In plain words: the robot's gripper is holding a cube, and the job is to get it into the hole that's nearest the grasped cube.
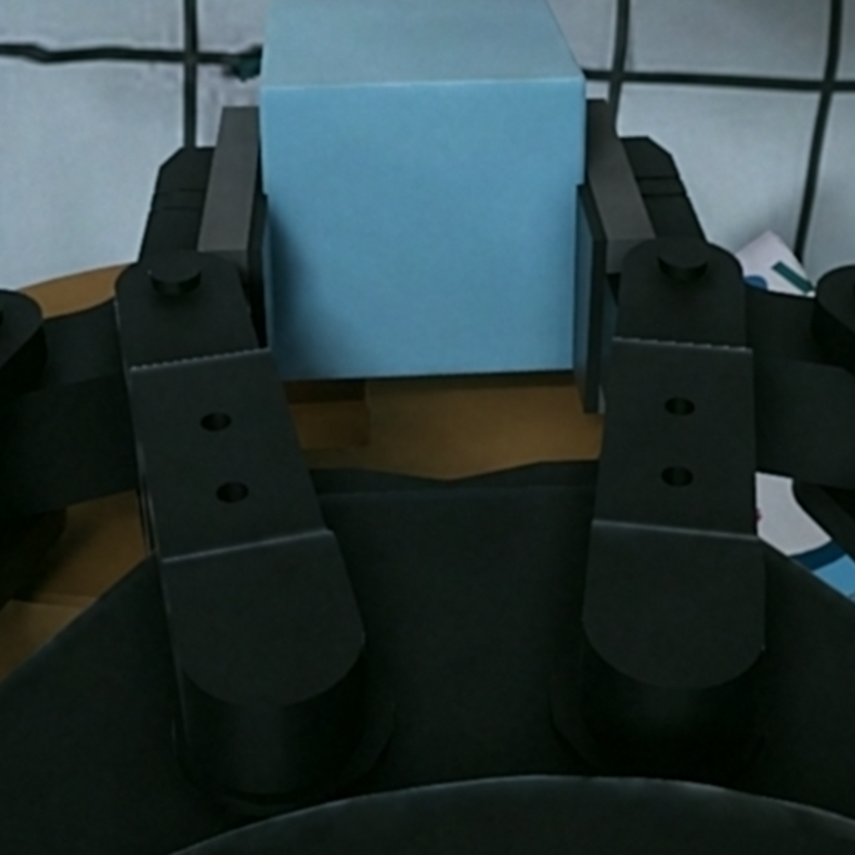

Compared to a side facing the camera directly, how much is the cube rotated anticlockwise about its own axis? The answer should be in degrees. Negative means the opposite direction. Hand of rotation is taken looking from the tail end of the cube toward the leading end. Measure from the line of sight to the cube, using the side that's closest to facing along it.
+2.9
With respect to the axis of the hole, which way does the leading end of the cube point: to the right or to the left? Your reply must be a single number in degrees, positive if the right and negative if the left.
-0.4
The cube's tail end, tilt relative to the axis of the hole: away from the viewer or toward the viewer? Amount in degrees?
3.9° toward
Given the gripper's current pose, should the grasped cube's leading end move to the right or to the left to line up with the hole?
left
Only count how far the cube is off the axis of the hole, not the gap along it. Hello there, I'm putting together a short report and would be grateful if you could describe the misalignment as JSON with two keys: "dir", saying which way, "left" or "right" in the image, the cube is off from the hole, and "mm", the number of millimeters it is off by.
{"dir": "right", "mm": 24.7}
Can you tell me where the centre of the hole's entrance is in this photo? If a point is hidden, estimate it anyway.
(222, 384)
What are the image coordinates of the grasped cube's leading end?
(418, 306)
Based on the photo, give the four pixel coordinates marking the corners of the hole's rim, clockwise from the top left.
(95, 333), (363, 320), (372, 445), (53, 462)
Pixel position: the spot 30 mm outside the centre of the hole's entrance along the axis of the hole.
(208, 155)
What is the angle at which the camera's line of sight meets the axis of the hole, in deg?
65.4
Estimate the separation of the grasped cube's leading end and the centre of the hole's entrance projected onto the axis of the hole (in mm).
9.8
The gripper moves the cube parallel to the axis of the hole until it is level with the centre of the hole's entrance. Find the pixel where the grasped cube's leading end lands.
(420, 379)
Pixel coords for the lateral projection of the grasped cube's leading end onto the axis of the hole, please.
(218, 312)
